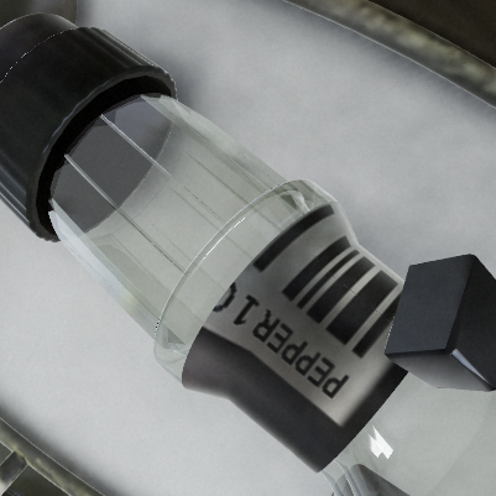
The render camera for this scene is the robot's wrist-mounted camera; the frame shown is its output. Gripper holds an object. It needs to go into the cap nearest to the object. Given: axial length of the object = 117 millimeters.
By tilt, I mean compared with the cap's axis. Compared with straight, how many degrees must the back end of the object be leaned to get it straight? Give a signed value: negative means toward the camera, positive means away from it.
+8°
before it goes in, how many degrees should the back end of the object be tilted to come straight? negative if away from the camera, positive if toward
-8°
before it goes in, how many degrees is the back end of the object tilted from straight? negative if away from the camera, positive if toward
+8°
